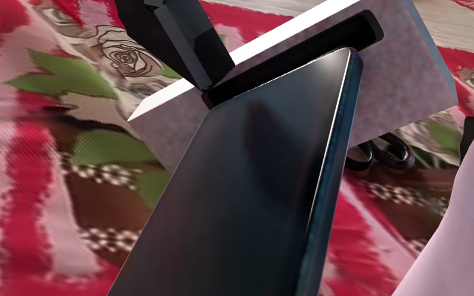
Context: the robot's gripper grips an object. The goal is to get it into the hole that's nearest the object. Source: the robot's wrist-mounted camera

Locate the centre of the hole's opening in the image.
(287,68)
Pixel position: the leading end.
(281,83)
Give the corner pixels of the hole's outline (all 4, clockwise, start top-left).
(205,93), (362,12), (379,41), (222,117)
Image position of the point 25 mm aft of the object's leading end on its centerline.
(268,118)
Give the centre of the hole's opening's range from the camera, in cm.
25.8 cm
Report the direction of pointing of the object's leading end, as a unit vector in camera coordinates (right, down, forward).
[0.24, -0.58, 0.78]
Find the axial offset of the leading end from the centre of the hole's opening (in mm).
14.7 mm
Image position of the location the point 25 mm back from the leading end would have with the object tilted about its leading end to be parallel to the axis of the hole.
(270,113)
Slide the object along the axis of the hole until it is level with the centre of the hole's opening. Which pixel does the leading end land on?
(287,68)
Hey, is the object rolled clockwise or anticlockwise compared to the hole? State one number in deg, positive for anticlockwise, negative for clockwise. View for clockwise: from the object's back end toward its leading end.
0
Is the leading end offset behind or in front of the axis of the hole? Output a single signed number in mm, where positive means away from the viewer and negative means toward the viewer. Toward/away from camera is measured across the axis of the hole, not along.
-0.3
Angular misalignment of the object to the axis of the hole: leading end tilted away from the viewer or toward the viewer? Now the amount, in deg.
Toward, 5 deg
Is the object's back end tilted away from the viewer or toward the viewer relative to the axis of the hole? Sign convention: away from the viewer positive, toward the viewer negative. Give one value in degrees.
5
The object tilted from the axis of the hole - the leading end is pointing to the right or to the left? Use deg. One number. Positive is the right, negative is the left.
1
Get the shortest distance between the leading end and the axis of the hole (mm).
0.3 mm
